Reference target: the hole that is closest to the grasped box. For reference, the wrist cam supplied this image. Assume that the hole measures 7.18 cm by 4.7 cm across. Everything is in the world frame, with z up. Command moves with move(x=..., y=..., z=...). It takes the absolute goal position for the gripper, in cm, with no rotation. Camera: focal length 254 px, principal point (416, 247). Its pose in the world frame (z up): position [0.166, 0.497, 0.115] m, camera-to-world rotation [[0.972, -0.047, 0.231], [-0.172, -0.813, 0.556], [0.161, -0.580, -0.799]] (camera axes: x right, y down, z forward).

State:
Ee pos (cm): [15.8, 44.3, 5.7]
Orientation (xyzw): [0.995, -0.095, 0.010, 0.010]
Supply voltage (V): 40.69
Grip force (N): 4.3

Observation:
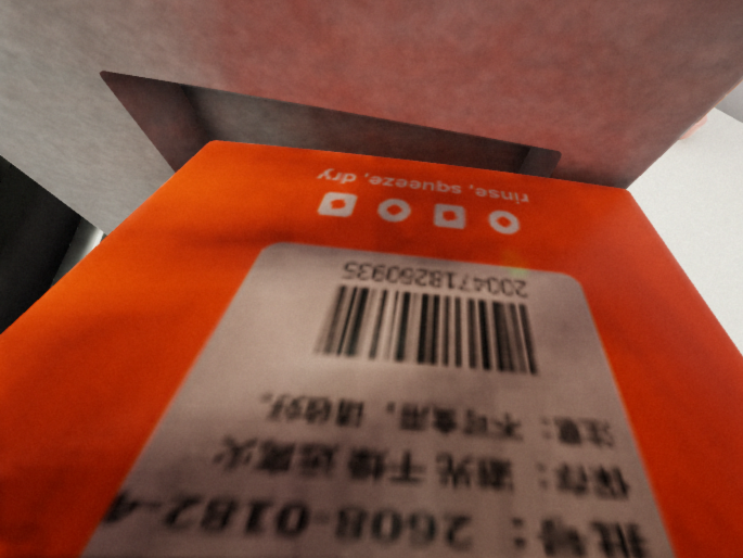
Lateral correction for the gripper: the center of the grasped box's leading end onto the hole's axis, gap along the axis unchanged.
move(x=14.3, y=44.7, z=6.0)
